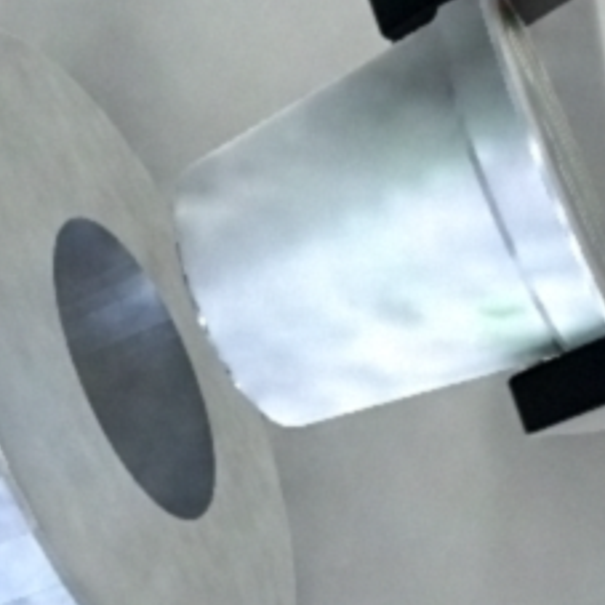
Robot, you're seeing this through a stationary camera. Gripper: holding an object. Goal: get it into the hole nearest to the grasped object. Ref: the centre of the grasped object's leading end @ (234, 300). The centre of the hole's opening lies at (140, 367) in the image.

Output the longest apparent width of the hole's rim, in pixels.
326 px
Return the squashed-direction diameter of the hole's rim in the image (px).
110 px
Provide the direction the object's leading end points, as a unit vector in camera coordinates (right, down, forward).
[-0.86, 0.34, 0.38]
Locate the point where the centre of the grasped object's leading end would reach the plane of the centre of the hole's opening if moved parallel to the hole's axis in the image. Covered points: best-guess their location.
(144, 339)
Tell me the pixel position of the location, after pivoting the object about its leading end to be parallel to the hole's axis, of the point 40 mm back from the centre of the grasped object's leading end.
(531, 174)
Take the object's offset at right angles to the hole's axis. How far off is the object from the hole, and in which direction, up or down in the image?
3.1 mm up
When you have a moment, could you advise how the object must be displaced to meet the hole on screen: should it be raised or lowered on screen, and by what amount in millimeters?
Lowered, 3.1 mm
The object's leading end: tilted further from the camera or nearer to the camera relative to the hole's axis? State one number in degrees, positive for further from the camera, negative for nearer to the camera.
3.5
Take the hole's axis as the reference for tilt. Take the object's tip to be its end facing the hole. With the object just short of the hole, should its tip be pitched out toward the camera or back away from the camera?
Out toward the camera
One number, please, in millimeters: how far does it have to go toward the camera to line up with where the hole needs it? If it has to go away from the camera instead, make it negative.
+5.8 mm
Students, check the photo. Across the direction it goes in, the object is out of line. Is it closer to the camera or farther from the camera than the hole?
Farther
